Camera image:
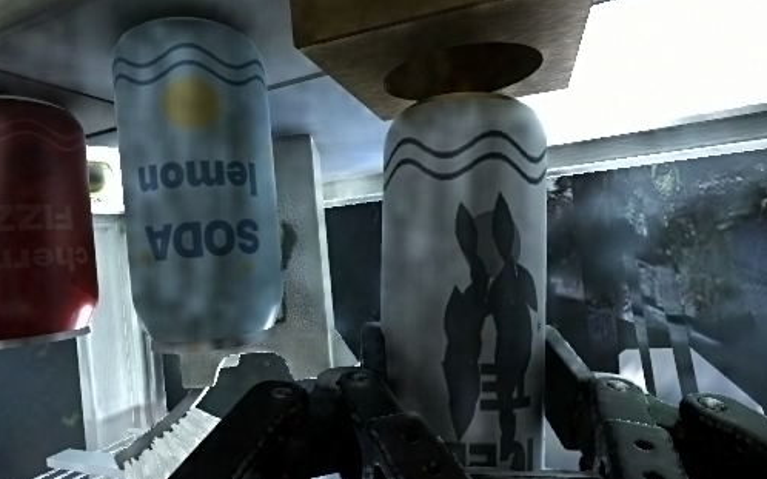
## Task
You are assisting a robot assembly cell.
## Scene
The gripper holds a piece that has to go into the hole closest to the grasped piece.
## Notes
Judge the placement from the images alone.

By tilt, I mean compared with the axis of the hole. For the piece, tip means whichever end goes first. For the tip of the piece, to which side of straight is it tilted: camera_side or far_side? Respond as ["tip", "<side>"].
["tip", "far_side"]

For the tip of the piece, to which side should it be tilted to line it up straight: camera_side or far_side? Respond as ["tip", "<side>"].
["tip", "camera_side"]

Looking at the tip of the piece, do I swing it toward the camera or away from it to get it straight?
Toward

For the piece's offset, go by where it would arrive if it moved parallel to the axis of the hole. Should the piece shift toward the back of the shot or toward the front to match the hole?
Toward the back

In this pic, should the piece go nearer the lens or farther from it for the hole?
Farther

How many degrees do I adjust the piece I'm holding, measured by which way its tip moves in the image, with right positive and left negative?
-6°
